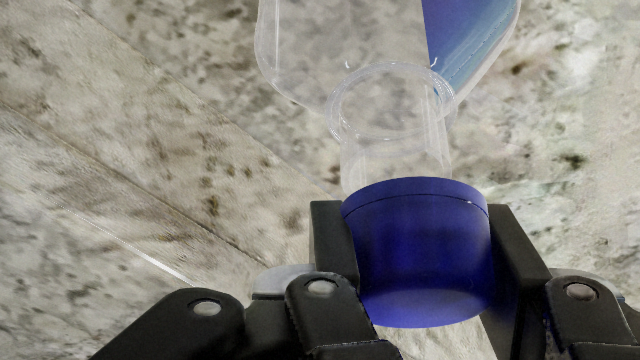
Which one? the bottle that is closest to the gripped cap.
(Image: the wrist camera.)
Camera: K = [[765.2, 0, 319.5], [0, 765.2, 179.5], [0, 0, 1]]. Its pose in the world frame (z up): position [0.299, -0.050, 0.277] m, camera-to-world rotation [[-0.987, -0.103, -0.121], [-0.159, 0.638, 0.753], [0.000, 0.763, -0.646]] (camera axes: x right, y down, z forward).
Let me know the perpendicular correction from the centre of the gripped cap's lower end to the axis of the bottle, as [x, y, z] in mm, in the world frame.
[1.6, 4.4, 0.0]
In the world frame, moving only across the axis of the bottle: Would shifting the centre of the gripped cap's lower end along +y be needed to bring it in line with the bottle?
yes
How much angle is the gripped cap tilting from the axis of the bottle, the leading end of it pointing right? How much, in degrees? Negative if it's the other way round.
1
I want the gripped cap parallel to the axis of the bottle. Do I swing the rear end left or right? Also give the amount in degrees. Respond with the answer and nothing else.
right, 1 deg
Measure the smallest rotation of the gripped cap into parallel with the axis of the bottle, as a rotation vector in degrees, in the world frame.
[12, 2, 0]
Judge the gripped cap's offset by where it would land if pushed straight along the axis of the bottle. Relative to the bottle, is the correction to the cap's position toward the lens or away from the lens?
Away from the lens
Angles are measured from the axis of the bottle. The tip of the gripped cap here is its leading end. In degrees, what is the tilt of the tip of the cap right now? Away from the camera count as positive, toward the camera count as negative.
-12°
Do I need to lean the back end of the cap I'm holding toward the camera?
Yes.
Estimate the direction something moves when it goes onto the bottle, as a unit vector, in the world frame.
[0.00, 0.00, -1.00]
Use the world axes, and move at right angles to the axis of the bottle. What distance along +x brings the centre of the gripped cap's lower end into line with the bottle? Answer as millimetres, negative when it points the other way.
2
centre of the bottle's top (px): (396, 178)
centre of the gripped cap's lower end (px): (412, 210)
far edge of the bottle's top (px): (399, 212)
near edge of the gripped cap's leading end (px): (409, 175)
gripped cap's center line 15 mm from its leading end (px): (416, 276)
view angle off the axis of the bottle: 50 deg
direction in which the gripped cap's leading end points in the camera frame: [-0.01, -0.88, 0.47]
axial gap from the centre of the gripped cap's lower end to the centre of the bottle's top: 12 mm
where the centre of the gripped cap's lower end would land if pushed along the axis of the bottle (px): (407, 166)
